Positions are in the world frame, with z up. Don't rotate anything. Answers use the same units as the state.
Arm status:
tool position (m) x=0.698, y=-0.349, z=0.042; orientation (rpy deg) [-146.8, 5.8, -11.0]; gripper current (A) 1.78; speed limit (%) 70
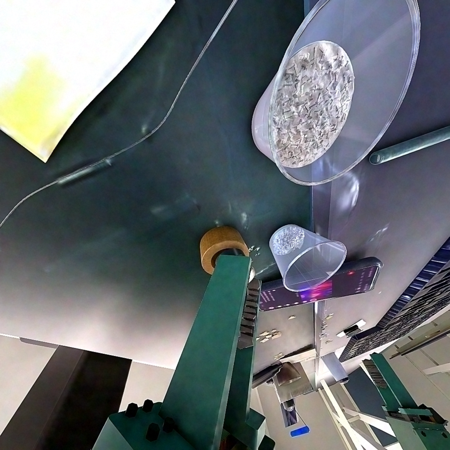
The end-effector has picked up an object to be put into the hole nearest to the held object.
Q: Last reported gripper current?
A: 1.78 A
